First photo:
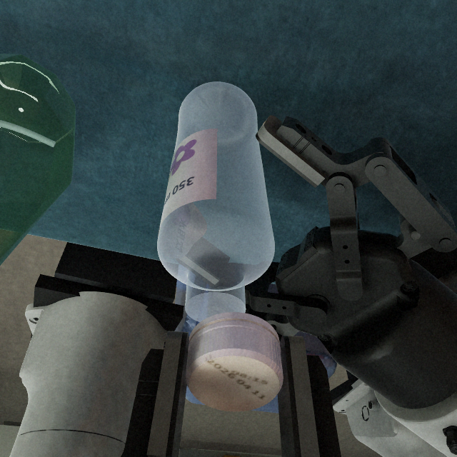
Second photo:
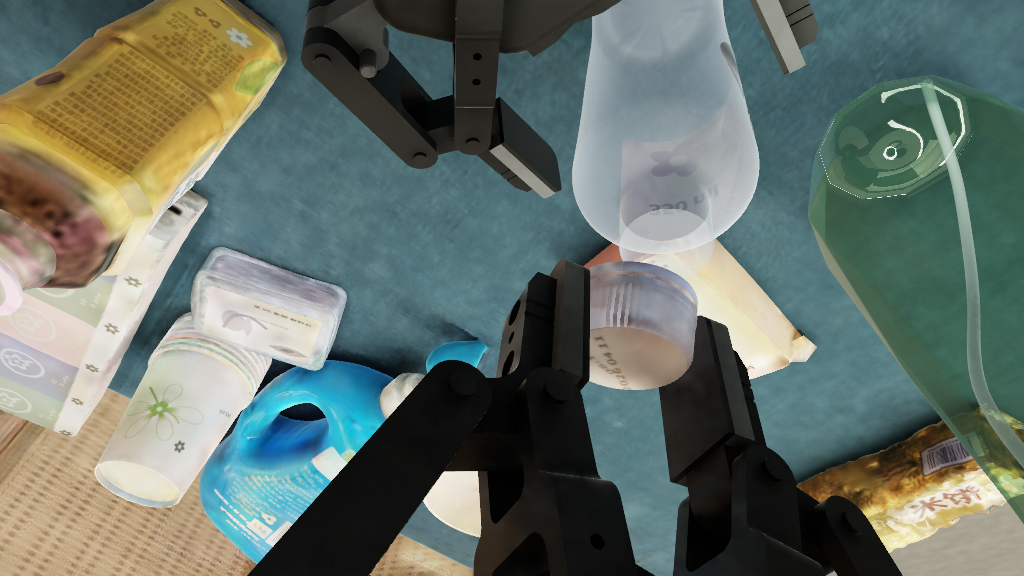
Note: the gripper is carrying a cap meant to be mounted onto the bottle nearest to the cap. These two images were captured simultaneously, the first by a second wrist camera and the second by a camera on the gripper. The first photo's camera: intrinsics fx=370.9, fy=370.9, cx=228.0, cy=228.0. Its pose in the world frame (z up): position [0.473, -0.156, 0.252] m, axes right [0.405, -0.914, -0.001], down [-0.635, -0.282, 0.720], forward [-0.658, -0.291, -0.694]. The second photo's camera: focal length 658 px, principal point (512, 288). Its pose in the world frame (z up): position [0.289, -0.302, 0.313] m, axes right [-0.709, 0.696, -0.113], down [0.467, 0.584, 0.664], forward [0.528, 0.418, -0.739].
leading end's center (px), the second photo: (630, 301)
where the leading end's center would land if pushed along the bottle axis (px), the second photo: (629, 254)
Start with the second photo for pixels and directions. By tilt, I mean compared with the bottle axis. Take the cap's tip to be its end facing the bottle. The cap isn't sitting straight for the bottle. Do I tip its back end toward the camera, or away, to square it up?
Toward
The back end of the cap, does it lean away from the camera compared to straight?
Yes
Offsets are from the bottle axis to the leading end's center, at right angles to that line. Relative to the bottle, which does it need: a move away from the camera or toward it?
toward
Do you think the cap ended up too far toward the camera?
No
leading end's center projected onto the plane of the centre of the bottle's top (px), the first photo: (233, 300)
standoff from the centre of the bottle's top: 1.9 cm
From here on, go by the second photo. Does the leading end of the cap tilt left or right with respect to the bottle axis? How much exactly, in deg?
6° right
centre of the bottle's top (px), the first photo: (215, 309)
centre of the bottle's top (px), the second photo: (666, 246)
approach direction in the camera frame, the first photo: [0.00, -0.72, 0.69]
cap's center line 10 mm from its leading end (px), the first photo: (233, 367)
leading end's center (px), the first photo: (234, 344)
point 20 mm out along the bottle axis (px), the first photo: (214, 355)
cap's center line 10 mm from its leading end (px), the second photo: (627, 334)
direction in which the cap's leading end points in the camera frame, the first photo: [0.02, -0.54, 0.84]
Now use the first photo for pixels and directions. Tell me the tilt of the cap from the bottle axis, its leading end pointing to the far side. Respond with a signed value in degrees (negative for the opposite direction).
13
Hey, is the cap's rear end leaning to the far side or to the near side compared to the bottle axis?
near side
